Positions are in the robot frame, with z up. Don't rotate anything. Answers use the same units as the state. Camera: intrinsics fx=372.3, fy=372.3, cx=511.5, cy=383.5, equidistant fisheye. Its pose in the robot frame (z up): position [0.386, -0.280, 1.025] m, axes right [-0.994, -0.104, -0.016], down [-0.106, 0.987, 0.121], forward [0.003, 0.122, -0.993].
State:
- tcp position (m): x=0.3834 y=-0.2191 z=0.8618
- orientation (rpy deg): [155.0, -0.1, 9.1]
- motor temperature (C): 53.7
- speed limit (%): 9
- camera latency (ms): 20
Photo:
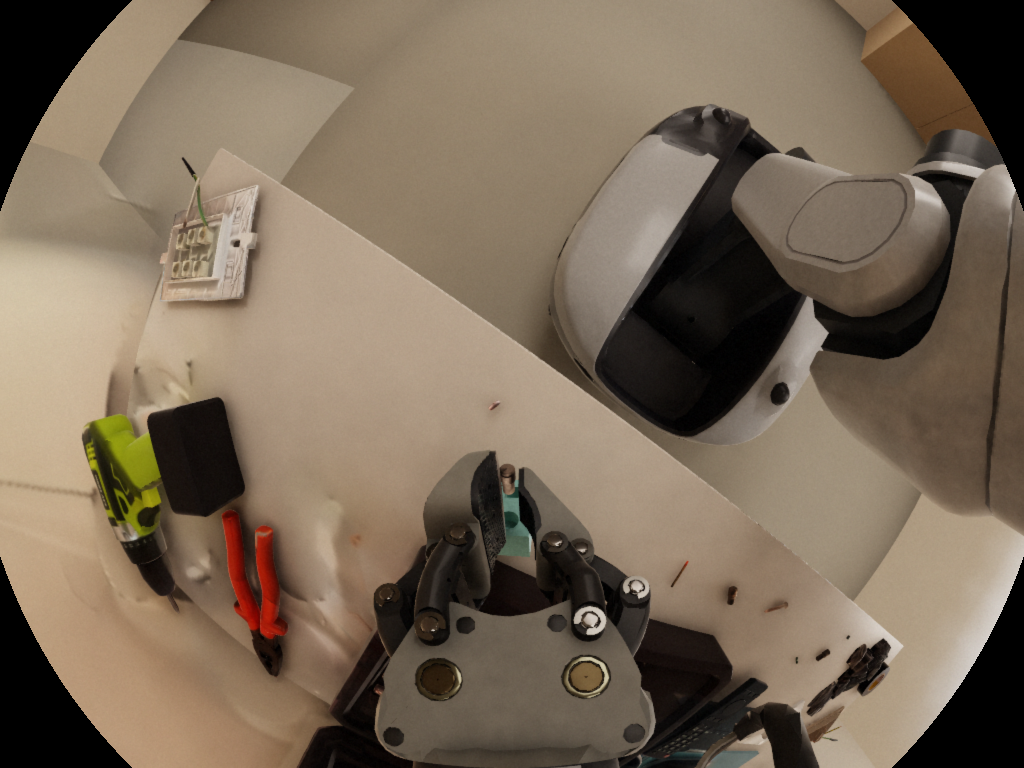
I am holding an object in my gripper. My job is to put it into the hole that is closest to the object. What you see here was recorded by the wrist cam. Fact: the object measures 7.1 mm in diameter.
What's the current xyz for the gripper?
x=0.3834 y=-0.2191 z=0.8618
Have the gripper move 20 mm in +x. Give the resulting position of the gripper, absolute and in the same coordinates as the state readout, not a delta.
x=0.4034 y=-0.2191 z=0.8618
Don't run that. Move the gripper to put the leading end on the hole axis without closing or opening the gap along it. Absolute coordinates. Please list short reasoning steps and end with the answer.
Now at x=0.3834 y=-0.2191 z=0.8618
Move by x=0.0016 y=0.0017 z=0.0025
x: 0.3834 + 0.0016 = 0.3850
y: -0.2191 + 0.0017 = -0.2174
z: 0.8618 + 0.0025 = 0.8643
Final answer: x=0.3850 y=-0.2174 z=0.8643
